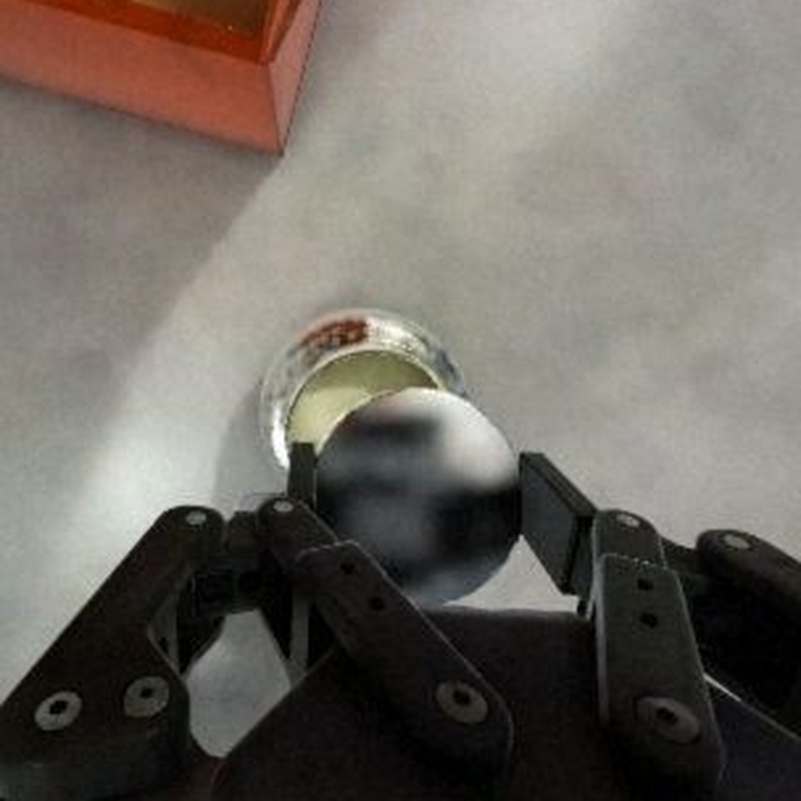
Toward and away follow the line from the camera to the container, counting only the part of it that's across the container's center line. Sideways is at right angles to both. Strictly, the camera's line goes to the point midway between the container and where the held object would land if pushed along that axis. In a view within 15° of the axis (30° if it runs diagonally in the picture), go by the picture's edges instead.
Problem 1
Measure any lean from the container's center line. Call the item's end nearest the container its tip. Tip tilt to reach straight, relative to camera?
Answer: 12.9° toward the camera.
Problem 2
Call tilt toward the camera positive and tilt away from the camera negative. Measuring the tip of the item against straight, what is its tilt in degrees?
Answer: -12.9°
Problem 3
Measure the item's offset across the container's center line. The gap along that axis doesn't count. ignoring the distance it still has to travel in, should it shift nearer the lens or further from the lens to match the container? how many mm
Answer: nearer the lens, 16.3 mm
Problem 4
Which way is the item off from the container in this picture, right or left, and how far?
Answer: Right, 2.9 mm
